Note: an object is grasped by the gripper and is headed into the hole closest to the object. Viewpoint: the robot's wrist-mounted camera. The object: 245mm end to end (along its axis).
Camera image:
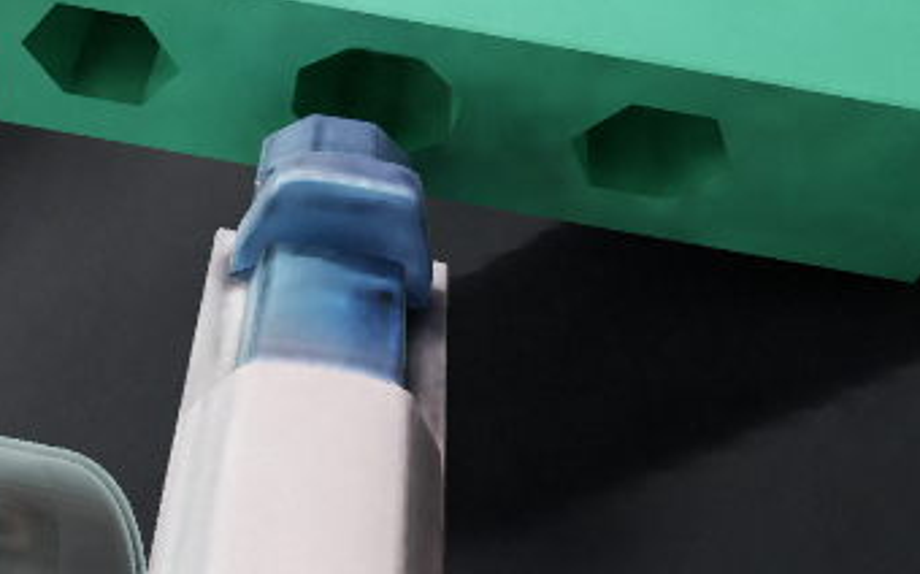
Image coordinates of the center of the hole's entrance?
(374,105)

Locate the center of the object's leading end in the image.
(334,166)

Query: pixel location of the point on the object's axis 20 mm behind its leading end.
(318,317)

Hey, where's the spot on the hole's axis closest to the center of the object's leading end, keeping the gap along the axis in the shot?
(370,138)

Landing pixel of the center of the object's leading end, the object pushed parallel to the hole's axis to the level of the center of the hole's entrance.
(339,133)

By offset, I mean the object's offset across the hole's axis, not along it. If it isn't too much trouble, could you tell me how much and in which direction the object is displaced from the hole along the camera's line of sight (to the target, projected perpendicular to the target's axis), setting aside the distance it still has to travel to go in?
6.4 mm away from the camera

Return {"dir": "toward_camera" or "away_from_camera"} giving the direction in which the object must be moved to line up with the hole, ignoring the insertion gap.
{"dir": "toward_camera"}

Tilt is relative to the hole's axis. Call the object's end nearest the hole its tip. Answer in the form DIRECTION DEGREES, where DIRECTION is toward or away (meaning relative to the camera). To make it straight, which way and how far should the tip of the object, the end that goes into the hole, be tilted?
toward 6.5

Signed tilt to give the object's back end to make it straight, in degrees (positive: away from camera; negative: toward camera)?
+6.5°

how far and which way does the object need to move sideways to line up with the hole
3.7 mm right

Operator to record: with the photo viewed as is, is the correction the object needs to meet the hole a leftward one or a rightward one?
Rightward

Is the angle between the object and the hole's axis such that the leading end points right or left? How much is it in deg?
1.8° left

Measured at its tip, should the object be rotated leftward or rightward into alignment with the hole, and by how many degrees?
Rightward, 1.8°
